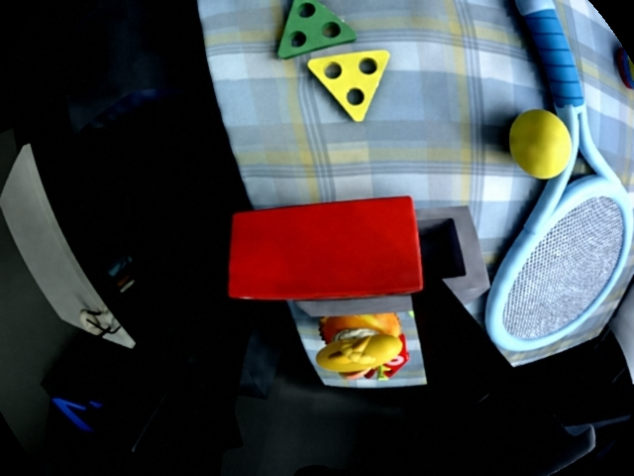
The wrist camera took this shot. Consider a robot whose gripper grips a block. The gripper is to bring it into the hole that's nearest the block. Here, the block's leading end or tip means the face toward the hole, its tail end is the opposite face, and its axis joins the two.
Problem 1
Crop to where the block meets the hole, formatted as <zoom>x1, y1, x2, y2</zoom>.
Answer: <zoom>190, 90, 560, 460</zoom>
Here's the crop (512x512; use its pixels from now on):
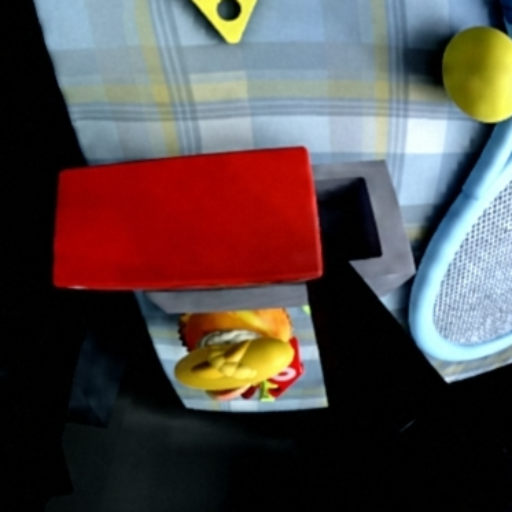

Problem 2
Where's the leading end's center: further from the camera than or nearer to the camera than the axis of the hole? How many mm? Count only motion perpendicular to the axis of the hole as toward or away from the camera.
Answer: 14.0 mm nearer

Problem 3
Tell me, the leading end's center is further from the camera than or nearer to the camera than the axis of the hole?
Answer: nearer

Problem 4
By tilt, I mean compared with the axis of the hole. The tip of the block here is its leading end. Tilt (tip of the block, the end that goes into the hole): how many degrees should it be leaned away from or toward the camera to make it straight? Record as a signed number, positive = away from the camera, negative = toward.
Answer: -14°

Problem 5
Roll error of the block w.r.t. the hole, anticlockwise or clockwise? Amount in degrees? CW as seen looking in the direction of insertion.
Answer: 0°

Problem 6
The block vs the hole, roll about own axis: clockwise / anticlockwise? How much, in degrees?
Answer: 0°

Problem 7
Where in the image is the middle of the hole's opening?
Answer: (292, 221)

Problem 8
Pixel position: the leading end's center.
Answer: (195, 239)

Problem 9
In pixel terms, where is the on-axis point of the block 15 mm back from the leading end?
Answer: (187, 230)

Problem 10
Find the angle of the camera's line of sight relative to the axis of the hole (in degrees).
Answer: 26

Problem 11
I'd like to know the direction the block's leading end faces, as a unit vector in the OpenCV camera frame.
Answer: [0.20, 0.26, 0.95]

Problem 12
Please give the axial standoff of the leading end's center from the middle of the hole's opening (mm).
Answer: 23.8

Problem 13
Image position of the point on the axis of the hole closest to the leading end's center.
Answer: (297, 188)

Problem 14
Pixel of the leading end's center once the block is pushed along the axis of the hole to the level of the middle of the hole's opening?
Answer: (207, 265)

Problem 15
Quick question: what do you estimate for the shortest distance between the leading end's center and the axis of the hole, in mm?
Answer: 34.6
